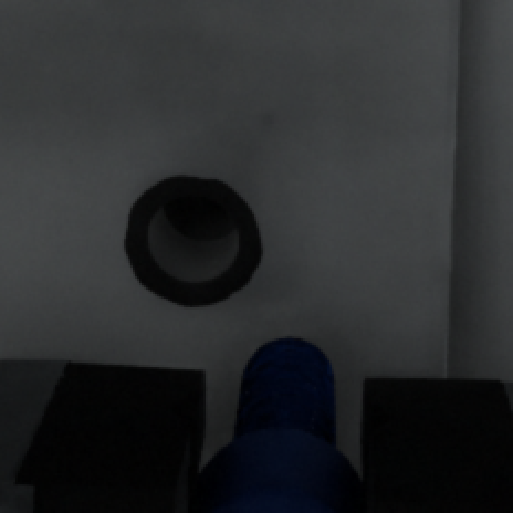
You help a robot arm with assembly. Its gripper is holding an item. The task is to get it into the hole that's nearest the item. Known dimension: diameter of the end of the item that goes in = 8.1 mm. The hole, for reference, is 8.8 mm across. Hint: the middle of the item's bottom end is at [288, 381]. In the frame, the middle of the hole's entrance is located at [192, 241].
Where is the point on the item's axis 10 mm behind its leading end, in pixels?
[284, 440]

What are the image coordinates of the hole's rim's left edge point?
[146, 233]

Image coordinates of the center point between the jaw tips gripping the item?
[282, 458]

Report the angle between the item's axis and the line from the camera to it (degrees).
24.9

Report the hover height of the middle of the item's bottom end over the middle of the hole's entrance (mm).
7.6

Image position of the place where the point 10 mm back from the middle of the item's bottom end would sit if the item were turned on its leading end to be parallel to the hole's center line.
[283, 451]

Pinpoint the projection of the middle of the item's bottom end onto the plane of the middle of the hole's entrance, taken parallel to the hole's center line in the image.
[291, 336]

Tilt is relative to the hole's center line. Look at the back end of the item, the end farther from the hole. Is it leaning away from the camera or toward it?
Toward it

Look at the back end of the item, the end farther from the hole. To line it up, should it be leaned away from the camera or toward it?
Away

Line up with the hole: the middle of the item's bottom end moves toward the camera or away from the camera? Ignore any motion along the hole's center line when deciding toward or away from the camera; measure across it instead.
toward
